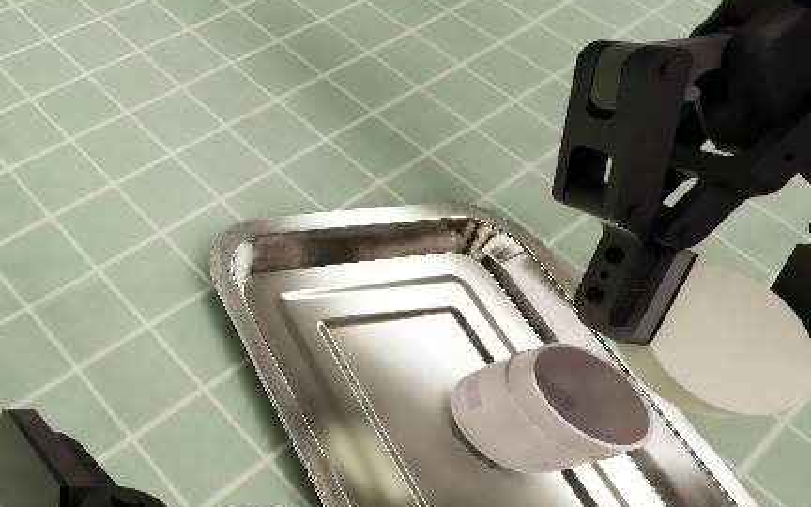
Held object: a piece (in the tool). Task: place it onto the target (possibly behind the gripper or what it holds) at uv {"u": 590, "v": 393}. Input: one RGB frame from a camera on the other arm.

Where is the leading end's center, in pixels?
(691, 341)
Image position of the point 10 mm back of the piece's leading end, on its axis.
(724, 338)
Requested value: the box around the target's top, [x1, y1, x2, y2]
[529, 342, 654, 449]
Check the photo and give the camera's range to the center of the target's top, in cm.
41.6 cm
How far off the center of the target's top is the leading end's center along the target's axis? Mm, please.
39 mm
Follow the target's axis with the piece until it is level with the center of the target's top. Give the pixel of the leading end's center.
(589, 377)
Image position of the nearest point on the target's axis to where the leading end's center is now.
(694, 359)
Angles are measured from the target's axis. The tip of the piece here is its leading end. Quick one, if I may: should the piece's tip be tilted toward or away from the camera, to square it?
Toward
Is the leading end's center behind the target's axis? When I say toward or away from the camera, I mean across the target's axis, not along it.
Yes
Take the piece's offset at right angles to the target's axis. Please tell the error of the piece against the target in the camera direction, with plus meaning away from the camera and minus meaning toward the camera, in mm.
+6 mm
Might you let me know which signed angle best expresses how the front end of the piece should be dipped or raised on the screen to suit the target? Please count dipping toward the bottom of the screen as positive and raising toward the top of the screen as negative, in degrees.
+14°
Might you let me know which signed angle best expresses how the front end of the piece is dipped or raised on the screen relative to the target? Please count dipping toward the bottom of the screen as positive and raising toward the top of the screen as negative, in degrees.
-14°
